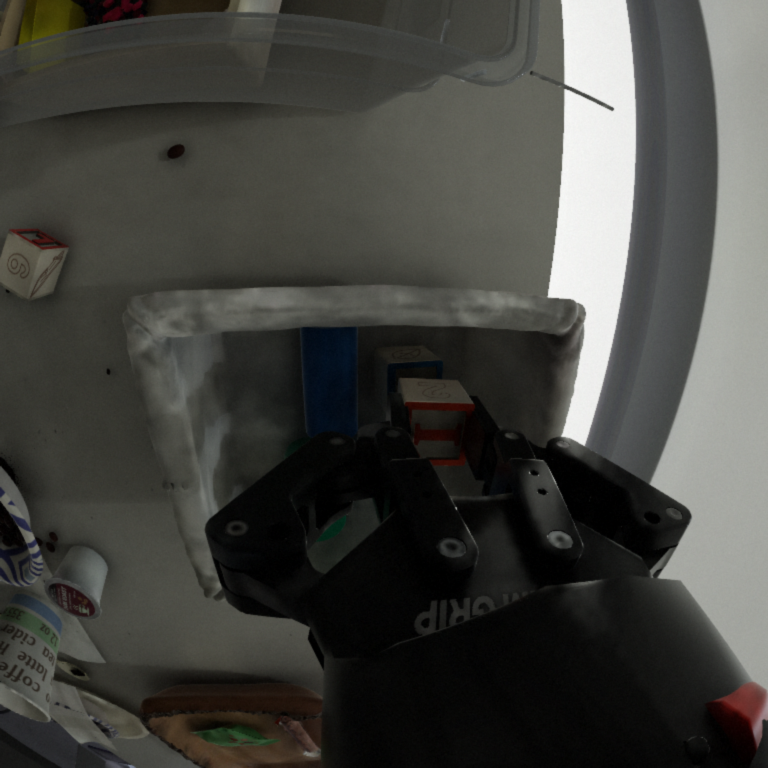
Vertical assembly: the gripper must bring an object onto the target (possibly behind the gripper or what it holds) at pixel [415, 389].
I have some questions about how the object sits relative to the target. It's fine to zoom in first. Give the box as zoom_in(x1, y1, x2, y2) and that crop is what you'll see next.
zoom_in(360, 320, 510, 470)
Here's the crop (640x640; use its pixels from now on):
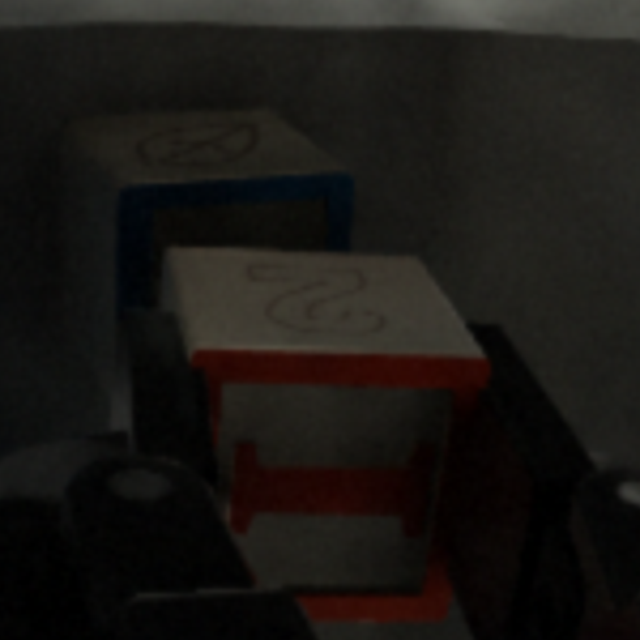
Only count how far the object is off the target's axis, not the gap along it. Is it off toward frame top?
No
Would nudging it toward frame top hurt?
No
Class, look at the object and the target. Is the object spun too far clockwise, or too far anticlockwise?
clockwise
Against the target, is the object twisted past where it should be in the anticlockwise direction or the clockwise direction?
clockwise
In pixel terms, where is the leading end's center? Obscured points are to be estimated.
[281, 373]
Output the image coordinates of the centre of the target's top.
[235, 294]
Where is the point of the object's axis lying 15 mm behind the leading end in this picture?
[301, 431]
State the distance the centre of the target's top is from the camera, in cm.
19.6 cm
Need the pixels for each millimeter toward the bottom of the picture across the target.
7.7
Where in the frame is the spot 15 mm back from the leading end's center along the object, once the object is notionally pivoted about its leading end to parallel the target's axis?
[329, 431]
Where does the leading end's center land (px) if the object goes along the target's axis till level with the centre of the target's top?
[241, 326]
